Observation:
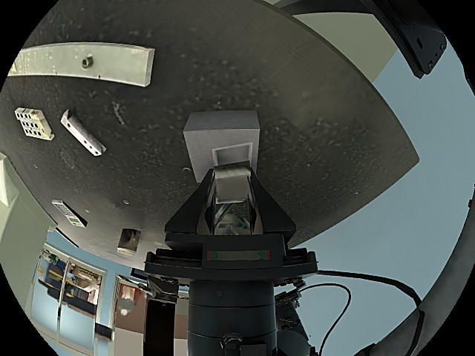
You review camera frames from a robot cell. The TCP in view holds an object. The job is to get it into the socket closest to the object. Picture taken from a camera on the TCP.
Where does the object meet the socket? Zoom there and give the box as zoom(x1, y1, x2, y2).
zoom(190, 110, 290, 210)
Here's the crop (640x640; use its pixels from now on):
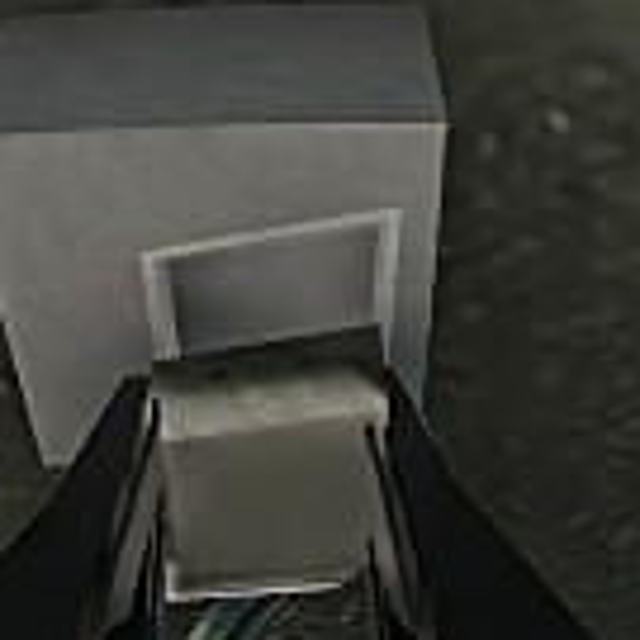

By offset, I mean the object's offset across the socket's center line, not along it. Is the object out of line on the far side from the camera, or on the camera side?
On the far side from the camera, 2.2 mm.

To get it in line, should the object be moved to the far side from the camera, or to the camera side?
To the camera side, 2.2 mm.

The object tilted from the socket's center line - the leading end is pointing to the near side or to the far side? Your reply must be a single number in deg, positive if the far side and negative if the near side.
0

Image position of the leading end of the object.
(268, 418)

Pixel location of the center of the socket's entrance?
(272, 323)

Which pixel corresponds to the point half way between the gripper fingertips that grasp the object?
(266, 412)

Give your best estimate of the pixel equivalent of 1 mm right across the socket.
6.1

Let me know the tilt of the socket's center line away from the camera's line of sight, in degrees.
44

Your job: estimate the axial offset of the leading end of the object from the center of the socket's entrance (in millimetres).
18.8

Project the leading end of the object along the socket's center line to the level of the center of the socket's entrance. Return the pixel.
(269, 333)
